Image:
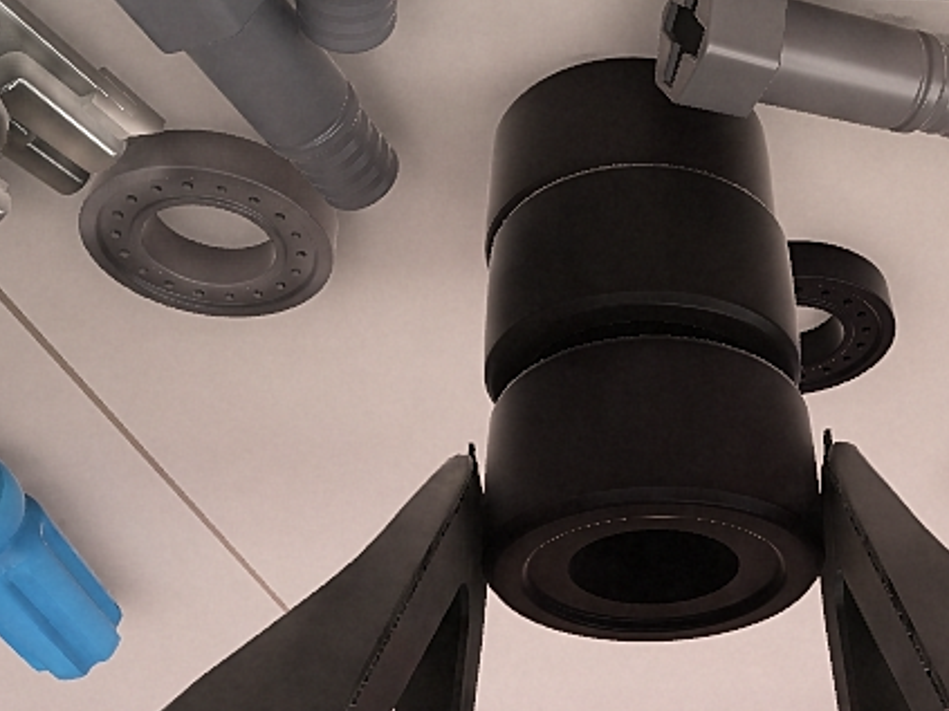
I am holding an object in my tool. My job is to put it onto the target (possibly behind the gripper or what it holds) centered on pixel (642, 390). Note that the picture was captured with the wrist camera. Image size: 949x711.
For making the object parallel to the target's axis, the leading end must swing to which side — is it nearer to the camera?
yes
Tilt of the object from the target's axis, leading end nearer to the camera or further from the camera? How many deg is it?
2 deg further
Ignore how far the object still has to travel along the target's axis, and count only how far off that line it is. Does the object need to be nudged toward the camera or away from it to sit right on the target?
Toward it
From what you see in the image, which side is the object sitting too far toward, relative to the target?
The right
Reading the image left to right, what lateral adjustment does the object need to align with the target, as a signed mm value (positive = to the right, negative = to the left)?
-0.8 mm
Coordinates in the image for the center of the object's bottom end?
(649, 425)
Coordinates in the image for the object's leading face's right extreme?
(808, 420)
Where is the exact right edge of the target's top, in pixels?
(798, 386)
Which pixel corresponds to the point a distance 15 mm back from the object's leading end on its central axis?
(652, 521)
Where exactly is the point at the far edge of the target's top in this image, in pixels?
(644, 465)
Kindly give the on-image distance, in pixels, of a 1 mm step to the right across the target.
7.1
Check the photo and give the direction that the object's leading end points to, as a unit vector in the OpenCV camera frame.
[-0.02, -0.78, 0.62]
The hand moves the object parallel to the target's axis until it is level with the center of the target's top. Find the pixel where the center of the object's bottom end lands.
(648, 404)
